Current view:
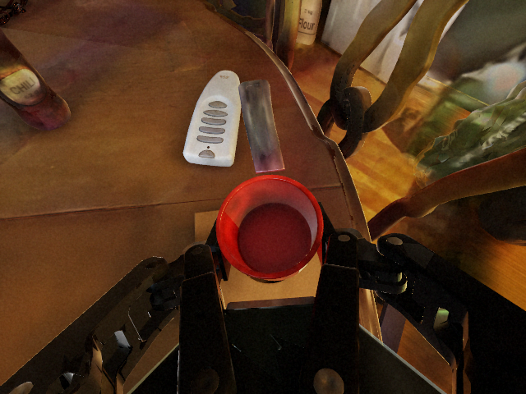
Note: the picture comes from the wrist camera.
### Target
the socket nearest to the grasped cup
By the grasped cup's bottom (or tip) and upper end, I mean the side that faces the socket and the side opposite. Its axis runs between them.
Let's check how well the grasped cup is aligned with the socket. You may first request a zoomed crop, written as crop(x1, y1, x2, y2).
crop(170, 160, 350, 340)
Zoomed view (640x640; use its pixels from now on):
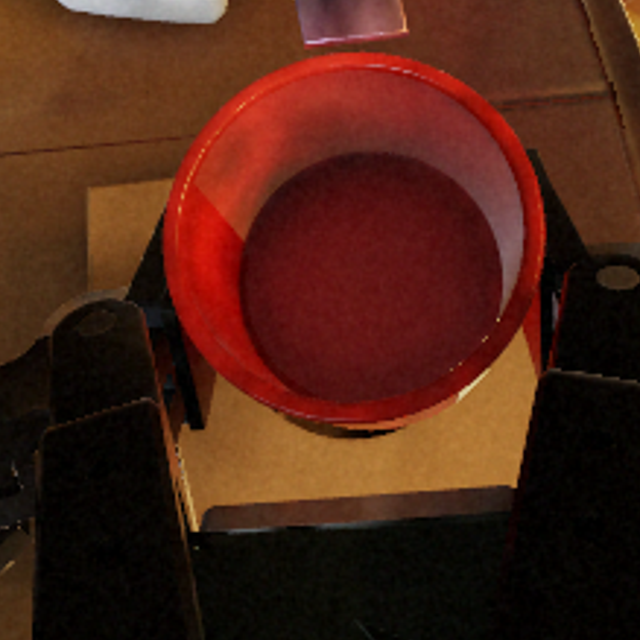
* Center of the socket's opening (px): [349, 310]
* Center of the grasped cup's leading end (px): [368, 278]
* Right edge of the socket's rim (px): [470, 312]
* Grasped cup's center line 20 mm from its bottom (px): [358, 249]
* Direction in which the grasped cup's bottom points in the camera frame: [0.12, 0.39, 0.91]
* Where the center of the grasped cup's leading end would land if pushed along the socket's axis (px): [353, 327]
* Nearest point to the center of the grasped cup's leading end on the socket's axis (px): [363, 259]
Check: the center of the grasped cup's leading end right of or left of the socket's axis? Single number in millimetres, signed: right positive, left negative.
0.8
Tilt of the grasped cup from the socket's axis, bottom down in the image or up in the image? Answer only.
Up
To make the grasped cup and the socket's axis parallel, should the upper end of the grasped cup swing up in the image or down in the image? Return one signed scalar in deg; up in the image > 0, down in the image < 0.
3.7
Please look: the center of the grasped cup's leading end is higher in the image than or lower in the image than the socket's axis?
Lower
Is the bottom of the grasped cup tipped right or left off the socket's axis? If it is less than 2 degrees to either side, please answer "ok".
Right
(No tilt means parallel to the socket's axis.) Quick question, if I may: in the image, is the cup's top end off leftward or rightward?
It is off 9.5° leftward.
